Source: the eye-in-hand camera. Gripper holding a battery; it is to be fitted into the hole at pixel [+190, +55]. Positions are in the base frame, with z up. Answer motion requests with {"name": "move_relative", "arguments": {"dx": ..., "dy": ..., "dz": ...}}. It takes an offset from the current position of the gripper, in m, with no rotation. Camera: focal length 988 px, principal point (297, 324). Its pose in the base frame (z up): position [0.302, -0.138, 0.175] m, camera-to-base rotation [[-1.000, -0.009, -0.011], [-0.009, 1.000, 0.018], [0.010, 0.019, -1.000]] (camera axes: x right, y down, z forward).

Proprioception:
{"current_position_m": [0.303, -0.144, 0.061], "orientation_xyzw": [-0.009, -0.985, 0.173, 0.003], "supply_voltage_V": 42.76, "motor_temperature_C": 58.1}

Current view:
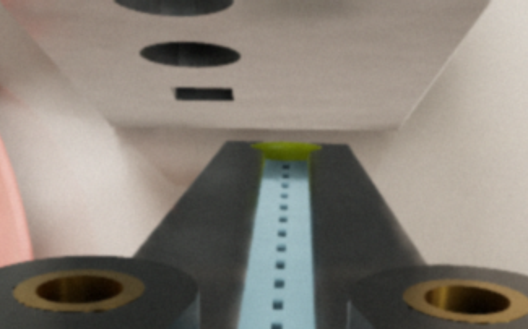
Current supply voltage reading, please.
42.76 V
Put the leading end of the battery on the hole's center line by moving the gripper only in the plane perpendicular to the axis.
{"name": "move_relative", "arguments": {"dx": 0.011, "dy": 0.000, "dz": -0.004}}
